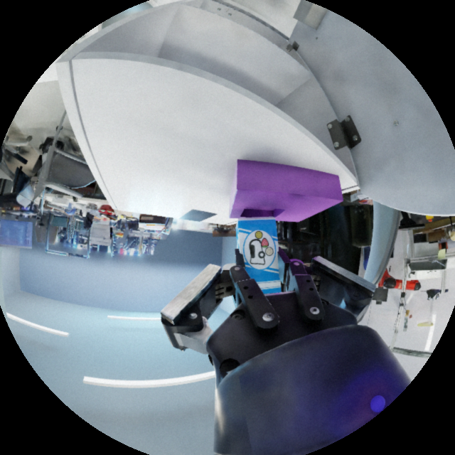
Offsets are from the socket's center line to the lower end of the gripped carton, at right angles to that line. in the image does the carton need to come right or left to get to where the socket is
right

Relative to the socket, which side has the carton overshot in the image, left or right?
Left

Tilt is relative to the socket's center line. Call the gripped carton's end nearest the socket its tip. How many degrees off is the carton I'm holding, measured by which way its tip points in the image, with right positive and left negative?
-5°

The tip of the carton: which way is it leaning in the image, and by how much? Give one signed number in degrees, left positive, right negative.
5°
